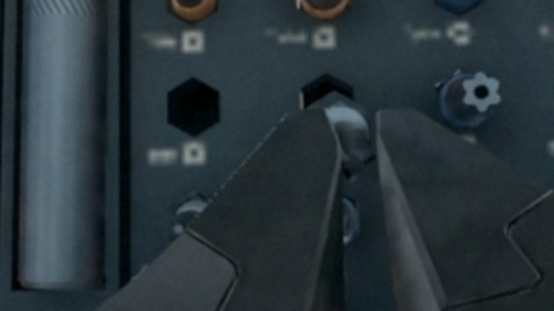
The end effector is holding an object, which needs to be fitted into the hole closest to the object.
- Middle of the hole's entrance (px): (327, 103)
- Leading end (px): (334, 121)
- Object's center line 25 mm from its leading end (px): (353, 162)
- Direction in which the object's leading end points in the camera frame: [0.02, -0.04, 1.00]
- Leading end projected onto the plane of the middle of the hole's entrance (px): (334, 126)
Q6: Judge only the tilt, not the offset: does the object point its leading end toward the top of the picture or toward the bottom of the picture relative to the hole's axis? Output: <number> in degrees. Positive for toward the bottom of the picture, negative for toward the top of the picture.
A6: -12
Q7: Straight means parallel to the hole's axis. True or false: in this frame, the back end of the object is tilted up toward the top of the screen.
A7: False
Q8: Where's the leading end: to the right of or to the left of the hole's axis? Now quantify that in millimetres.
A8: Right, 1 mm
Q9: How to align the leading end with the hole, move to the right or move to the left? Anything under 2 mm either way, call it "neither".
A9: neither
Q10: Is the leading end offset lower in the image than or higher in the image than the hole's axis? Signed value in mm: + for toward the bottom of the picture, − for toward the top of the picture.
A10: +3
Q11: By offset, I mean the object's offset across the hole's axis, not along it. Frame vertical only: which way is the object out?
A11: Toward the bottom
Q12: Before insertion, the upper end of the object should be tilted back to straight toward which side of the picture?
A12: Left
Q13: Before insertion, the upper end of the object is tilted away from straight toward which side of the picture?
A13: Right
